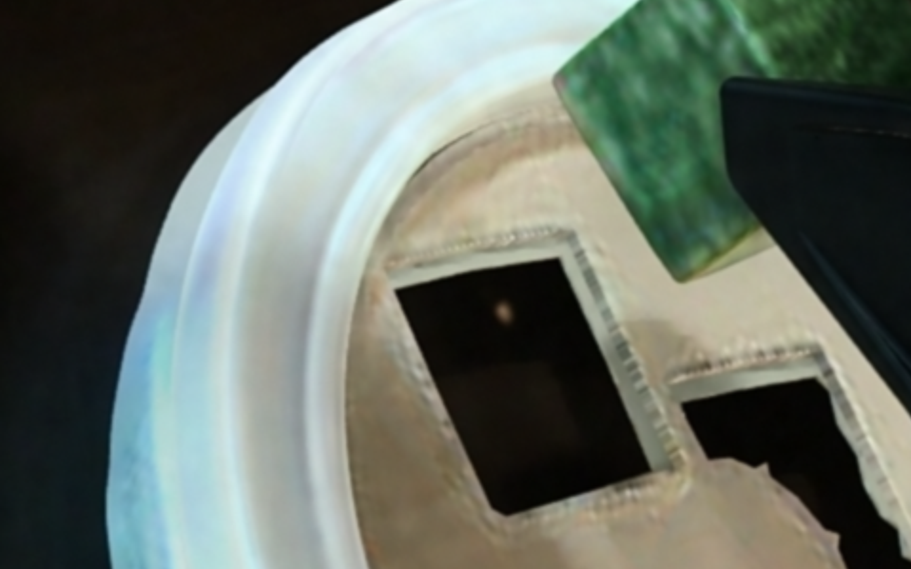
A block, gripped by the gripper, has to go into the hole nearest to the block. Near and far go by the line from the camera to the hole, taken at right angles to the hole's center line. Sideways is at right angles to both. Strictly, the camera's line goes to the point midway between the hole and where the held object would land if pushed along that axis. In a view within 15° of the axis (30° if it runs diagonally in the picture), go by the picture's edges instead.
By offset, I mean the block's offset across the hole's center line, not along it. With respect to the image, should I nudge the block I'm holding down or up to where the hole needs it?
down
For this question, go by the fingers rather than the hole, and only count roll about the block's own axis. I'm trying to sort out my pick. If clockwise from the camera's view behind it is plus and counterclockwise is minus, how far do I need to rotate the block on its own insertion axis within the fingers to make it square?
2°
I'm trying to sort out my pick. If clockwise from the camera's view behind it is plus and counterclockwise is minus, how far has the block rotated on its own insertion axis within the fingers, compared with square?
-2°
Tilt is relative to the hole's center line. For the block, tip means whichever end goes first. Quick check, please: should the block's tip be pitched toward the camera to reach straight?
Yes
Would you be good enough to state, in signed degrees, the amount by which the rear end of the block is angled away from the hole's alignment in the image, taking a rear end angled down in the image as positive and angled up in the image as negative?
-3°
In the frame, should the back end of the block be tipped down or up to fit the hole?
down
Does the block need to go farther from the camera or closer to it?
Farther from the camera, by 5 mm.
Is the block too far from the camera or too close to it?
Too close to the camera, by 5 mm.
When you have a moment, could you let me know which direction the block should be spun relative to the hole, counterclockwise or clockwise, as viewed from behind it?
Clockwise
